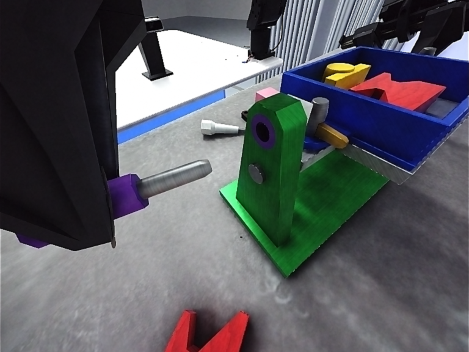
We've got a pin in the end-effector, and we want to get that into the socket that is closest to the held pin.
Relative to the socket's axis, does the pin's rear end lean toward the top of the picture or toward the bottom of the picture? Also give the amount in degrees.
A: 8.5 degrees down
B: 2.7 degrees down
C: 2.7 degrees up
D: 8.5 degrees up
D

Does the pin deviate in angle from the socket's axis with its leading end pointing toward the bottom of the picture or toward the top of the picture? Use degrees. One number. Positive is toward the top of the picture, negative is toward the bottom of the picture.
-8.5

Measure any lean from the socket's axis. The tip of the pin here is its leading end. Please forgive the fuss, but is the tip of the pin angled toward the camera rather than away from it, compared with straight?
Yes

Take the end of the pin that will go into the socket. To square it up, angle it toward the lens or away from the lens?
Away from the lens

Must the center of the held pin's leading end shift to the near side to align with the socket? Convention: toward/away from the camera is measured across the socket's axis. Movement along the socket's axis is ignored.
Yes

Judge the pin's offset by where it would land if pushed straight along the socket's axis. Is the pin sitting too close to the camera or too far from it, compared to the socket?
Too far

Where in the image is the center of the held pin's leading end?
(210, 165)

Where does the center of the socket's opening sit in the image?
(262, 132)

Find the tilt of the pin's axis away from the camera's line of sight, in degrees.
82.2

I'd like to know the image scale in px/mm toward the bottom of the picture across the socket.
2.0

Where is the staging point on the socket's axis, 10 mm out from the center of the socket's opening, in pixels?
(246, 140)

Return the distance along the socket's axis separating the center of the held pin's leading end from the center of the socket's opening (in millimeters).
31.1

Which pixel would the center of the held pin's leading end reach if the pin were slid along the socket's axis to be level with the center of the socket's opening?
(263, 137)
